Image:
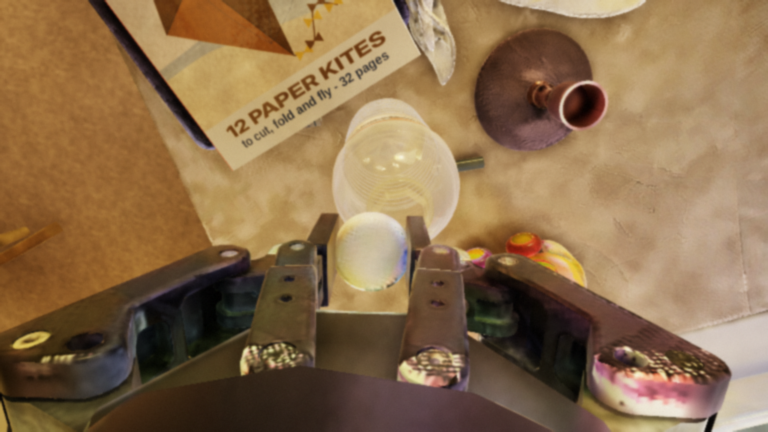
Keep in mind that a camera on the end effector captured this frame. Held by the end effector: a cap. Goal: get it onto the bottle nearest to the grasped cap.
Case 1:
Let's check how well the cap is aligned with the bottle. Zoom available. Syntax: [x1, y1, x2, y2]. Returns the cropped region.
[240, 150, 430, 340]
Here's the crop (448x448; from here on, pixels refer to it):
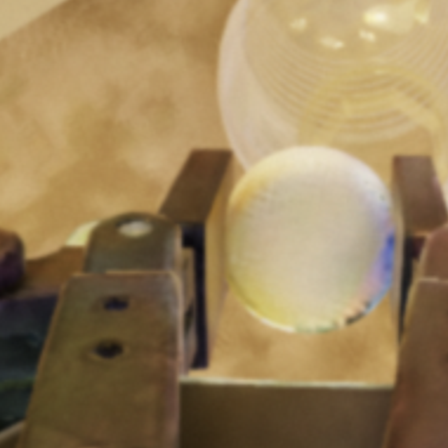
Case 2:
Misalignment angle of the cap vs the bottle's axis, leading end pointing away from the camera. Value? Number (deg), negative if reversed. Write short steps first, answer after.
Leading end at [311, 231]
10 mm back along its center line: [309, 250]
If it were straight, that would be at [311, 258]
The difference has a component of 8.2 px toward the camera
At about 5.73 px/mm, that's 8.2 / 5.73 = 1.4 mm
Its rear end leans asin(1.4 / 10) = 8° that way, so its leading end points away from the camera
=> 8
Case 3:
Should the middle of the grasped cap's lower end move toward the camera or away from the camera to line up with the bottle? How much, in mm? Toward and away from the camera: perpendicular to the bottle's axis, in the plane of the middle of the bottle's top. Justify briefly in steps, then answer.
Leading end at [311, 231], bottle at [381, 164]
Gap along the axis ≈ 10.9 mm
Pushed straight on, it lands at [311, 204]
Its miss has a component of 33.3 px away from the camera
Scale that way ≈ 5.26 px/mm
Offset = 33.3 / 5.26 = 6.3 mm
=> 6.3 mm toward
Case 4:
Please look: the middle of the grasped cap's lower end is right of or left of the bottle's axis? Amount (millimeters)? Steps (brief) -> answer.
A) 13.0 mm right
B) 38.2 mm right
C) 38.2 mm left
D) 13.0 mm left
Leading end at [311, 231], bottle at [381, 164]
Gap along the axis ≈ 10.9 mm
Pushed straight on, it lands at [311, 204]
Its miss has a component of 74.0 px left
Scale that way ≈ 5.71 px/mm
Offset = 74.0 / 5.71 = 13.0 mm
=> D
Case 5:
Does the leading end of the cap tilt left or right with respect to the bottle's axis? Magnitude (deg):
1° right
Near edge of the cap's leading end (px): [302, 145]
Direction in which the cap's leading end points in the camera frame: [0.00, -0.23, 0.97]
